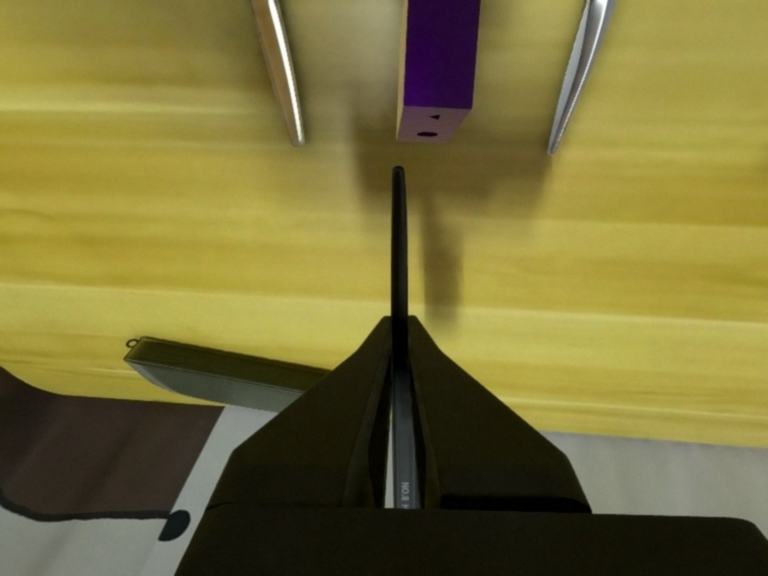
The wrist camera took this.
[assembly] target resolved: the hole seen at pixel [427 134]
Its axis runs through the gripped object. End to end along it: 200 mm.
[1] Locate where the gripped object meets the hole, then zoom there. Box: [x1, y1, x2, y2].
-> [330, 90, 480, 240]
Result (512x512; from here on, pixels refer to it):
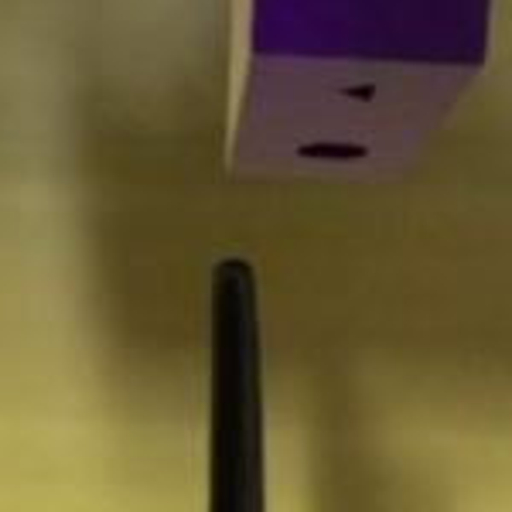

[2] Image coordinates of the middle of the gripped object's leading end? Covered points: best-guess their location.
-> (233, 259)

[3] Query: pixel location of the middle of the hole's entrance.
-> (332, 151)

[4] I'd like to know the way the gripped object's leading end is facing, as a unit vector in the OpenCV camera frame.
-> [-0.02, -0.99, -0.14]

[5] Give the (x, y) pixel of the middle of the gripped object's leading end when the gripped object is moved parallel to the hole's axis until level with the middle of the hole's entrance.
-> (238, 147)

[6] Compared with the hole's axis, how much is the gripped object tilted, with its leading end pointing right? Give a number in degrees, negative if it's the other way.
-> -3

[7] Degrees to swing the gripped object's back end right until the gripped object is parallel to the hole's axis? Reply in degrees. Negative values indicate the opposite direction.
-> -3
